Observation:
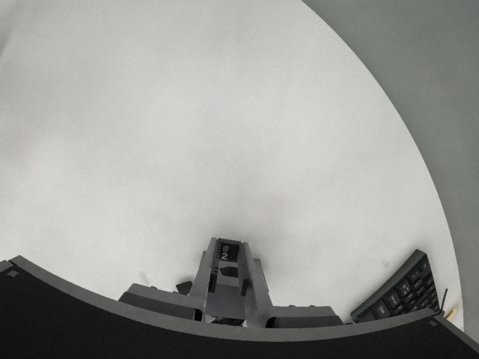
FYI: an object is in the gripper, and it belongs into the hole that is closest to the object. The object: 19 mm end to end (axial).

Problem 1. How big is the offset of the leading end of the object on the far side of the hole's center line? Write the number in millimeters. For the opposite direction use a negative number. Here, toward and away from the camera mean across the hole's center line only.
-8

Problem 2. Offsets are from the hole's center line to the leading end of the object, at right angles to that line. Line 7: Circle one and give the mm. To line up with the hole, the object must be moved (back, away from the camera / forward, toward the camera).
Back, away from the camera, 8 mm

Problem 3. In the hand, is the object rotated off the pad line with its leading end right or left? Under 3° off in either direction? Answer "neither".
neither

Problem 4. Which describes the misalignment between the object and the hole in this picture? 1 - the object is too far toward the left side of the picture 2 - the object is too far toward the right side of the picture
1

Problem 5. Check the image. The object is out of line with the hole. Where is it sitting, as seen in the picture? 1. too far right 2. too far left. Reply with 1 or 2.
2

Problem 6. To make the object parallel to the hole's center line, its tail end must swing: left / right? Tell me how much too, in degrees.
right, 1°

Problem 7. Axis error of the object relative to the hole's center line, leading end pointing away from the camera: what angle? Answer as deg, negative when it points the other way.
-5

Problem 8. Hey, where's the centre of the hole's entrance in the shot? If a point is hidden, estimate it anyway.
(233, 271)

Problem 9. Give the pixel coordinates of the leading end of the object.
(226, 262)

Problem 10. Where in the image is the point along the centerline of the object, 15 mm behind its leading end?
(229, 244)

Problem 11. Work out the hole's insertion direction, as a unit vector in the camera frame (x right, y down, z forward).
[-0.18, 0.98, 0.10]

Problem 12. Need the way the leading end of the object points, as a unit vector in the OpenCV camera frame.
[-0.17, 0.99, 0.02]

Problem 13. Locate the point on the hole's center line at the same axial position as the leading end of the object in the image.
(235, 259)

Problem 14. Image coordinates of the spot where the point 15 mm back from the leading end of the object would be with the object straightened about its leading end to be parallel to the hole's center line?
(229, 245)

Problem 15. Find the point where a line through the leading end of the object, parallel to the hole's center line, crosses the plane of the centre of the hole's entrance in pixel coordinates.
(223, 274)
